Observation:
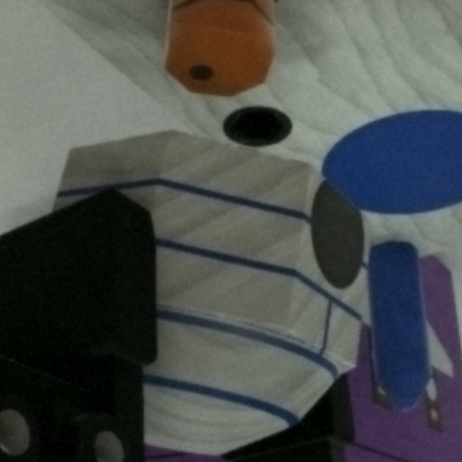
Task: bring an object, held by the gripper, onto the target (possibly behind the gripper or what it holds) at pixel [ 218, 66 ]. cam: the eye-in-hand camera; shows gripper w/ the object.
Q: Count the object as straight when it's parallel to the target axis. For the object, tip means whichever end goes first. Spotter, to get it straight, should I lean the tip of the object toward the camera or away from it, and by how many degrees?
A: Away from the camera, 7°
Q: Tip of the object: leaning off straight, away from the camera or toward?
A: Toward
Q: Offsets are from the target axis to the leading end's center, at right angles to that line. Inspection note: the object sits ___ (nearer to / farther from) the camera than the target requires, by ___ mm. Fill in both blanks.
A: Farther from, 3 mm
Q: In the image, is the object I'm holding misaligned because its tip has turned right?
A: Yes
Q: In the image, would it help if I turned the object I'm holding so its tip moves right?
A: No
